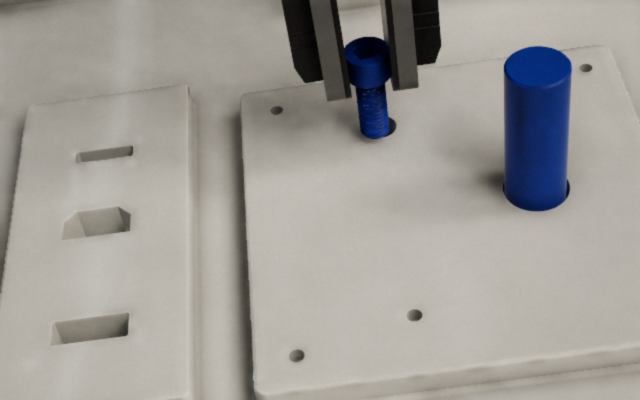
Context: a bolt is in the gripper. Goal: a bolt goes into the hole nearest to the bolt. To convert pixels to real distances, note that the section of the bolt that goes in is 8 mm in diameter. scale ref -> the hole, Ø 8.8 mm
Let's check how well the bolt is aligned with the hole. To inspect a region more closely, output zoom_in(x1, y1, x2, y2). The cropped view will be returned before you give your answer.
zoom_in(280, 30, 450, 200)
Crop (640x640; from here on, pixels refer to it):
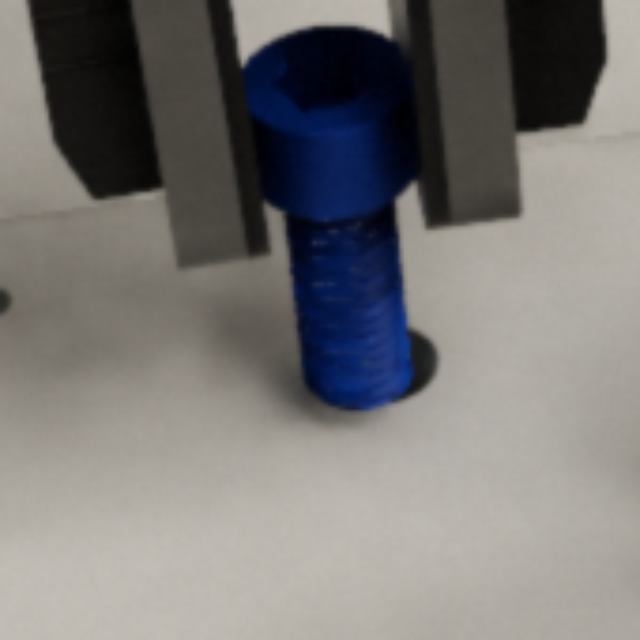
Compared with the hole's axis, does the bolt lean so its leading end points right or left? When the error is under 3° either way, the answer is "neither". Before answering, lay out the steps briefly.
Leading end at [358, 377]
20 mm back along its center line: [335, 168]
If it were straight, that would be at [336, 169]
The difference has a component of 0.8 px left
At about 14.02 px/mm, that's 0.8 / 14.02 = 0.1 mm
Its top leans asin(0.1 / 20) = 0° that way
=> neither
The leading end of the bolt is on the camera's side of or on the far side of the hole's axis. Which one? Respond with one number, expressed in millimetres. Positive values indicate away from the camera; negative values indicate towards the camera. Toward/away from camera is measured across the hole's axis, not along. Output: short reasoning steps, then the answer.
Leading end at [358, 377], hole at [377, 363]
Gap along the axis ≈ 1.6 mm
Pushed straight in, it lands at [359, 393]
Its miss has a component of 28.0 px towards the camera
Scale that way ≈ 8.93 px/mm
Offset = 28.0 / 8.93 = 3.1 mm
=> -3.1
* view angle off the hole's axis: 48°
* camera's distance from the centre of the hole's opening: 34.7 cm
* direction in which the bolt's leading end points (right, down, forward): [0.11, 0.71, 0.70]
